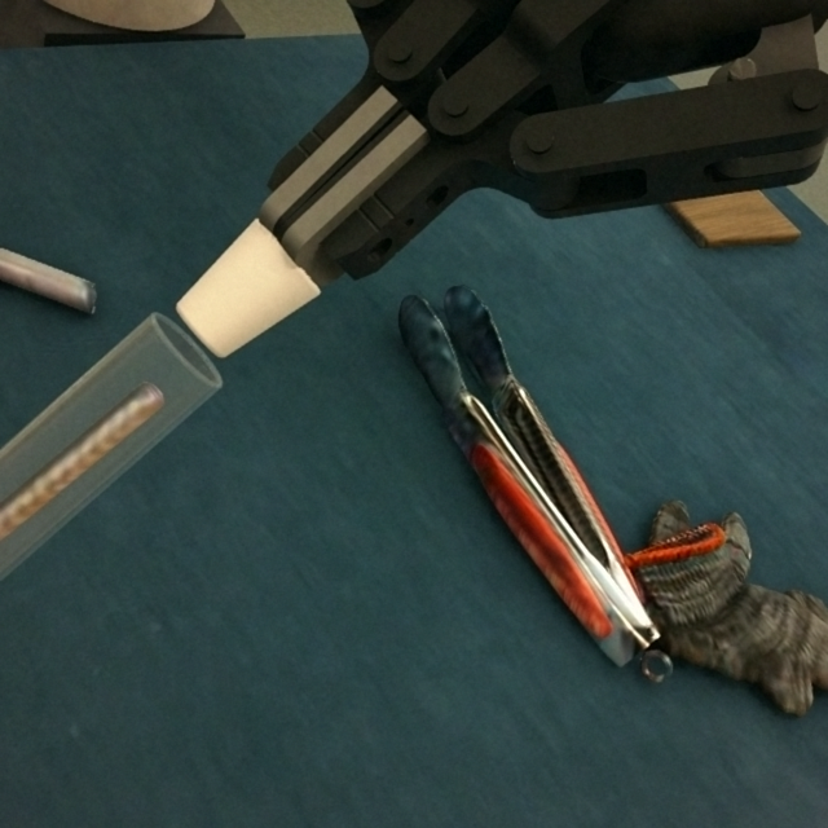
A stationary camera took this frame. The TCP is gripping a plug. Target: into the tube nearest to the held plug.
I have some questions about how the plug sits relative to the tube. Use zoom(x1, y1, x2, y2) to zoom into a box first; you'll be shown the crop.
zoom(120, 220, 320, 420)
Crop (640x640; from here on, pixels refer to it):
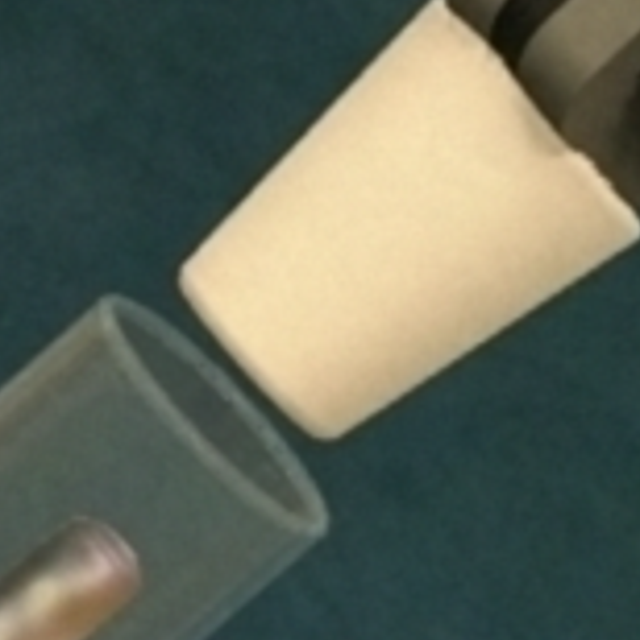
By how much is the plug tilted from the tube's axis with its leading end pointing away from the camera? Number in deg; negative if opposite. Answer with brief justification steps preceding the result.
If it were straight, the plug would be seen about 80° from end-on
It's seen about 84° from end-on
Its rear end leans 84 - 80 = 4° away from the camera, so its leading end points toward the camera
=> -4
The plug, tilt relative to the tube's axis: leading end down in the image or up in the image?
Up
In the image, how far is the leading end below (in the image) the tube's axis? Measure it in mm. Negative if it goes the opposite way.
-1.2
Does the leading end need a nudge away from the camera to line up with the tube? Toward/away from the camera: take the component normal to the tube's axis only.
No
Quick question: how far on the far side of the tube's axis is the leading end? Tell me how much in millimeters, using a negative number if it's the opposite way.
5.6
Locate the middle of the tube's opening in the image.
[219, 412]
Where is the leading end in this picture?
[251, 359]
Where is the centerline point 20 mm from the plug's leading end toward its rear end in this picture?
[477, 170]
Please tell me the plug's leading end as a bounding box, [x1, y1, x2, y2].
[173, 273, 328, 446]
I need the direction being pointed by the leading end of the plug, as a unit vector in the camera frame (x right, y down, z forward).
[-0.76, 0.65, 0.00]
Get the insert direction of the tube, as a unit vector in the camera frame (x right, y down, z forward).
[-0.75, 0.66, 0.07]
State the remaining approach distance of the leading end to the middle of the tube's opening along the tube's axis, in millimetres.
3.0 mm
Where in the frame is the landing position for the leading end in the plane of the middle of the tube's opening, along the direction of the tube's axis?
[219, 388]
